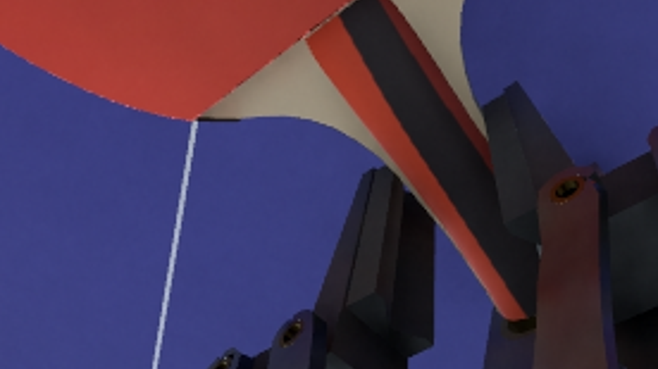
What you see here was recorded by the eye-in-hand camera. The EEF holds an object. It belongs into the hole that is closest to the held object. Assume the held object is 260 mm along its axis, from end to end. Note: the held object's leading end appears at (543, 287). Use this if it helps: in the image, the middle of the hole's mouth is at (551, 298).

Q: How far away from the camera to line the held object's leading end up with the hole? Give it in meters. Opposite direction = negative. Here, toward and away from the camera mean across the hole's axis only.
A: -0.0004
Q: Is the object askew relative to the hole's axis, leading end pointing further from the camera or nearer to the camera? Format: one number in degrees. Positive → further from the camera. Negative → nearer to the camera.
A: 13
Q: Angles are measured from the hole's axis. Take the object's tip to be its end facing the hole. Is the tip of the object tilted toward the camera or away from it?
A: away
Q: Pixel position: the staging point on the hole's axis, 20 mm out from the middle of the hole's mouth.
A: (517, 253)
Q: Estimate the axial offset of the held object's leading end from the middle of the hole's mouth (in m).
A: 0.0048 m
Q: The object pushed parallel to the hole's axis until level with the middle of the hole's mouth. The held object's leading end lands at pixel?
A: (551, 297)
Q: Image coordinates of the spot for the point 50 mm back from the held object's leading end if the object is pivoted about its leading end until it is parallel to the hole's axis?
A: (453, 169)
